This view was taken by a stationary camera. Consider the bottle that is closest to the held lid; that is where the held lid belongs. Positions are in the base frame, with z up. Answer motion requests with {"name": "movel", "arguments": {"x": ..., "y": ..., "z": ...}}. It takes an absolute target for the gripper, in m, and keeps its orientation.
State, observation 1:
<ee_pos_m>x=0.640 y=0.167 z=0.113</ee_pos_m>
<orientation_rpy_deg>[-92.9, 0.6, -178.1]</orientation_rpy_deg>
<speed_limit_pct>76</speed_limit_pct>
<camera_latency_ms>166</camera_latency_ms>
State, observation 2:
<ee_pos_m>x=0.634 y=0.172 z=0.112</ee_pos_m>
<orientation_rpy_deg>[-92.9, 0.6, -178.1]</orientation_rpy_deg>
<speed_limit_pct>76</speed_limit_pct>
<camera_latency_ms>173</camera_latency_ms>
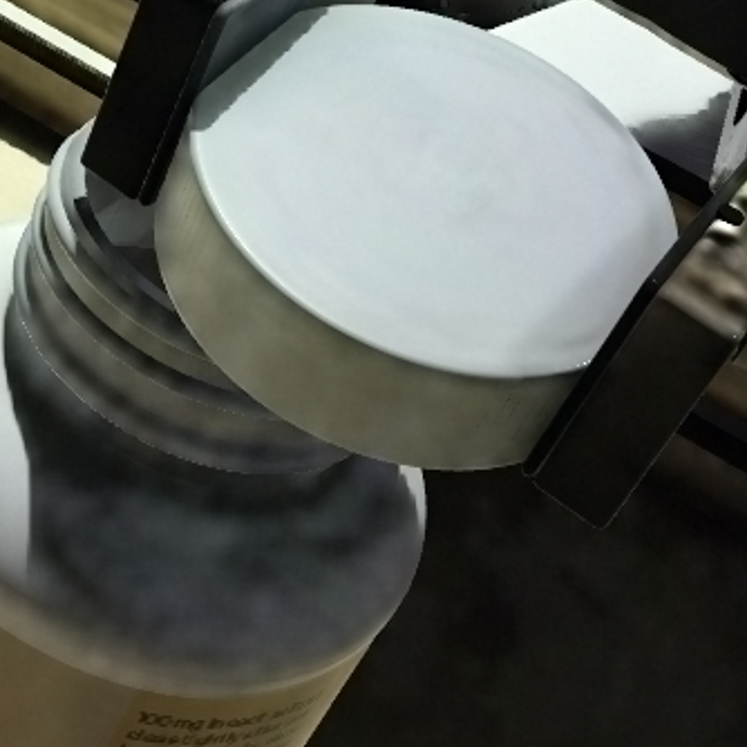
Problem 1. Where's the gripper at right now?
x=0.634 y=0.172 z=0.112
